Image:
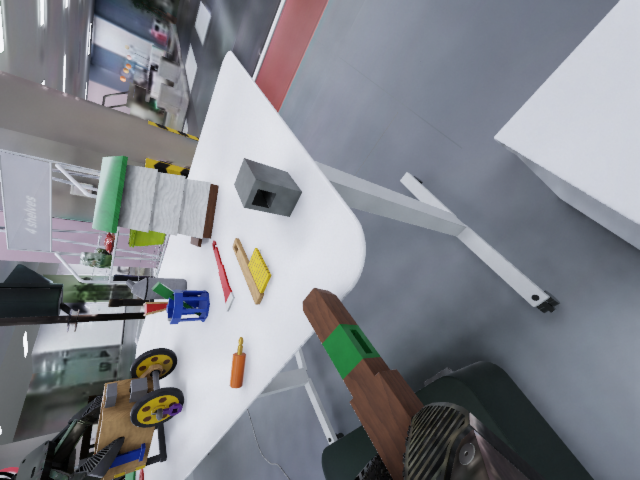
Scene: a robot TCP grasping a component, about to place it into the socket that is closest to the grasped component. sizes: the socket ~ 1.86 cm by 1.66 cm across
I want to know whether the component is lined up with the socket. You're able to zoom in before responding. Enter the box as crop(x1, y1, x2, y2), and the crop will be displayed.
crop(170, 150, 450, 430)
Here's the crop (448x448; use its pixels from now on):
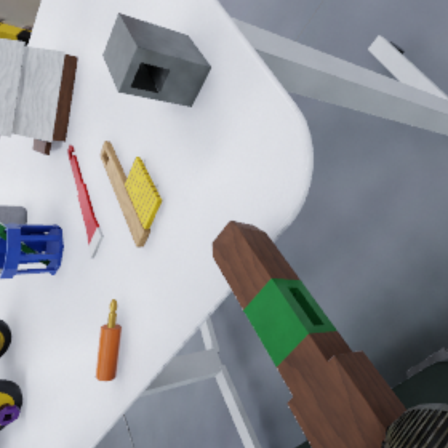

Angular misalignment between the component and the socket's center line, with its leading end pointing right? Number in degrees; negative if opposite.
-4.3

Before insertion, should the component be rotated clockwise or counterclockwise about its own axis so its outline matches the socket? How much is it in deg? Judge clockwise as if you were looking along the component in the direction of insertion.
12.4° counterclockwise

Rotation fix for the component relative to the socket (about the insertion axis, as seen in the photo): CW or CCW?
CCW

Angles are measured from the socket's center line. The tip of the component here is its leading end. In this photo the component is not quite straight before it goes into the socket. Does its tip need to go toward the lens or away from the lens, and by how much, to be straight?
Toward the lens, 1.5°
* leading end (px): [232, 233]
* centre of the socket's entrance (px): [150, 78]
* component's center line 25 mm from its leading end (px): [265, 283]
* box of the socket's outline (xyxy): [130, 62, 170, 93]
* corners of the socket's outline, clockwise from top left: [140, 62], [170, 69], [159, 93], [130, 87]
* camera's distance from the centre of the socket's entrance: 25.2 cm
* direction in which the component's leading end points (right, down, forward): [-0.48, -0.58, 0.66]
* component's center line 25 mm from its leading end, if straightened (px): [261, 287]
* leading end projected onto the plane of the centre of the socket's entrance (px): [150, 78]
